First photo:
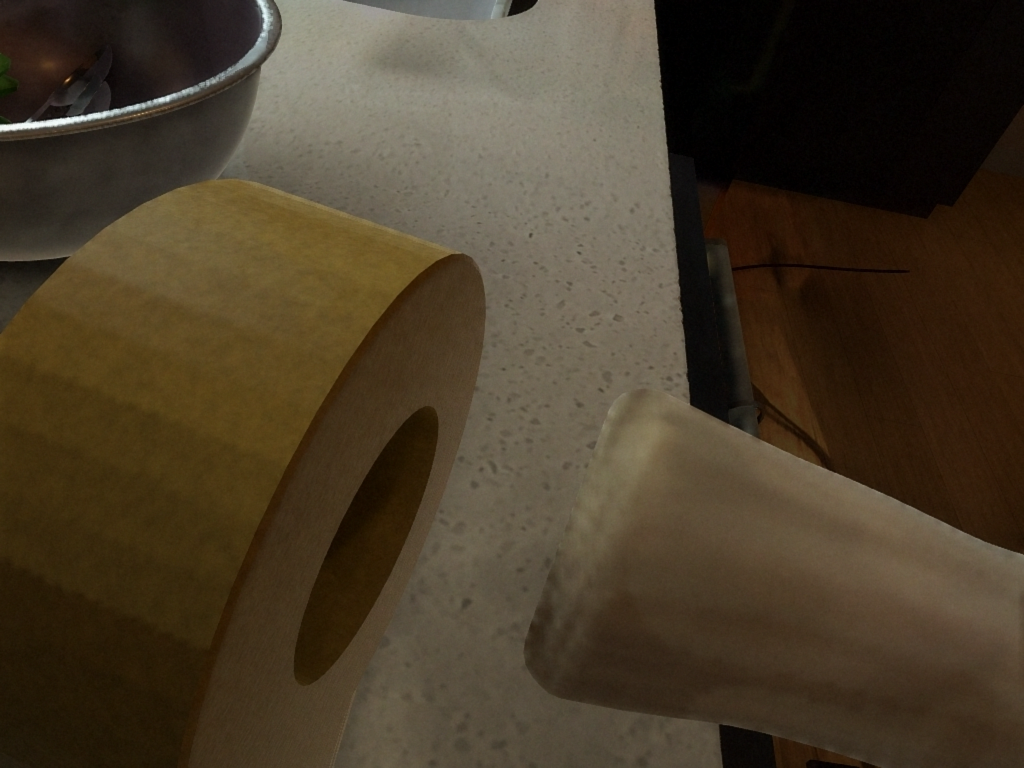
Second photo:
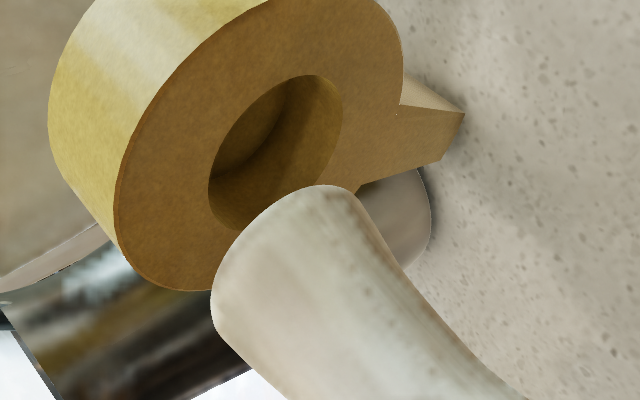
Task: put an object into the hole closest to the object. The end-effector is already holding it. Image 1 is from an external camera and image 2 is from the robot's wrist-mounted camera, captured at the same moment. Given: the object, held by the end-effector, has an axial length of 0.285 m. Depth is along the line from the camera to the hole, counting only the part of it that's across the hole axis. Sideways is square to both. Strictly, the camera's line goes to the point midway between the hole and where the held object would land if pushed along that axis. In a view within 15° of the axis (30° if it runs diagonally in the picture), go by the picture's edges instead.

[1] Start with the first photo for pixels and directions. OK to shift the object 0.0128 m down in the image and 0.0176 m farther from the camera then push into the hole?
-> Yes. It's already straight, so go ahead.
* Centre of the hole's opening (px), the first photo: (377, 538)
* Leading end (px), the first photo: (566, 520)
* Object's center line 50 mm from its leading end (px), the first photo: (926, 661)
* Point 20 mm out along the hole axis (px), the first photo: (489, 584)
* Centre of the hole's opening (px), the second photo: (278, 157)
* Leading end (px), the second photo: (276, 255)
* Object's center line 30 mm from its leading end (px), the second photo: (361, 343)
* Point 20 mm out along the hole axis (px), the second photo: (325, 200)
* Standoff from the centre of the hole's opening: 0.0278 m
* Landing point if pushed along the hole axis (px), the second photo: (211, 187)
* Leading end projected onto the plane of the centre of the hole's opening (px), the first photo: (385, 450)
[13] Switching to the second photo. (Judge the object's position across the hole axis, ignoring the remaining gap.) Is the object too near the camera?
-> Yes
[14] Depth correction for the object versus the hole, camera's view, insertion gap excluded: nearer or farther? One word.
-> farther
